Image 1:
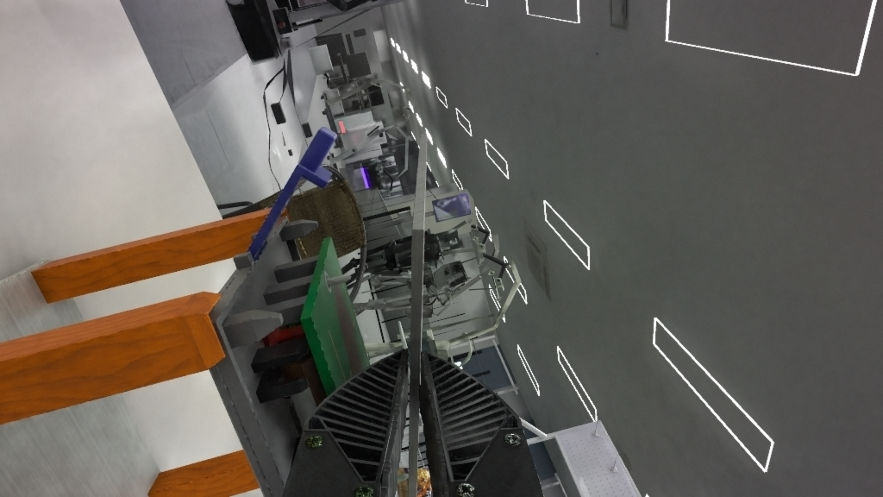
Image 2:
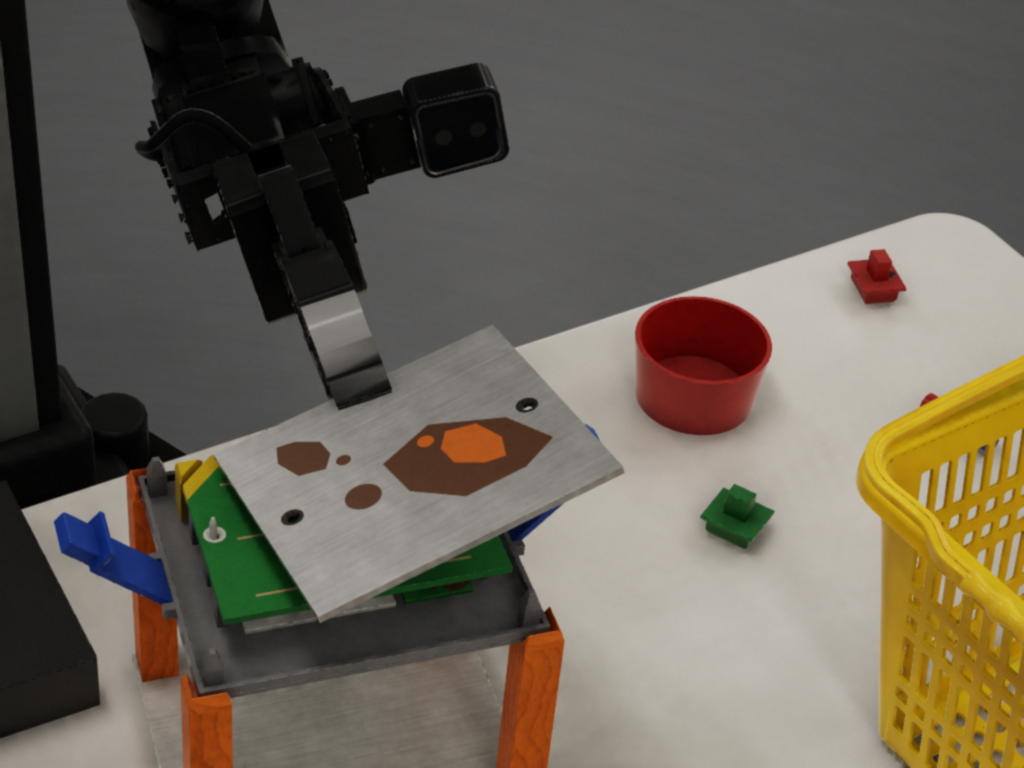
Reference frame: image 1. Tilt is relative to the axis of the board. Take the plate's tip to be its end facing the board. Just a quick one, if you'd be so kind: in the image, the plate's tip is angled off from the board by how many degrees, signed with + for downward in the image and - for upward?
-16°
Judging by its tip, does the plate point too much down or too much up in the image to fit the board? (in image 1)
up
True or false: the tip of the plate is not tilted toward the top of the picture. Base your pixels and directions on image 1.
False
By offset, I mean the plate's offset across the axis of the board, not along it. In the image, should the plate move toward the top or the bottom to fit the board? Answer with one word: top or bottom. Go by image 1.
bottom
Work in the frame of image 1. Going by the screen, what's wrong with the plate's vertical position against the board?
It's high
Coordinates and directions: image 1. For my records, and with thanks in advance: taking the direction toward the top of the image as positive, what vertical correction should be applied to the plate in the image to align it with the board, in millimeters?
-30.9 mm
